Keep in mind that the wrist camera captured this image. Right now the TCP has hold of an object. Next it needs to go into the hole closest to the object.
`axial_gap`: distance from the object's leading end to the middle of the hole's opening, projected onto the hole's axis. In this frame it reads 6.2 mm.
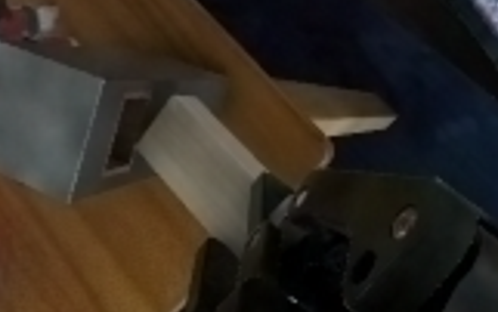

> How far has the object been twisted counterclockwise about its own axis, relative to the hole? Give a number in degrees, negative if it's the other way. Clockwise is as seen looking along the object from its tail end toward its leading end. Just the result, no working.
0.2
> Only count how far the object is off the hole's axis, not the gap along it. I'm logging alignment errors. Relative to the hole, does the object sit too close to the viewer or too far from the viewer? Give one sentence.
It sits too far from the viewer.
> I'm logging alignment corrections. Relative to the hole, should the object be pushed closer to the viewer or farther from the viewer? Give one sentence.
It should be pushed closer to the viewer.
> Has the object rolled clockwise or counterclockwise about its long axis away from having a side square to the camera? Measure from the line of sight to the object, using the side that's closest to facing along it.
counterclockwise
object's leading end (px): (165, 121)
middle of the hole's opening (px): (127, 133)
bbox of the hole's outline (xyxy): [104, 97, 148, 171]
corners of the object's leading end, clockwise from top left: (172, 93), (195, 95), (158, 146), (133, 147)
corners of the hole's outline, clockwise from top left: (125, 98), (148, 97), (129, 164), (104, 171)
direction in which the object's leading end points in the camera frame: [-0.67, -0.60, 0.43]
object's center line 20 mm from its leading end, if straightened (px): (213, 139)
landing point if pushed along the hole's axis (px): (150, 115)
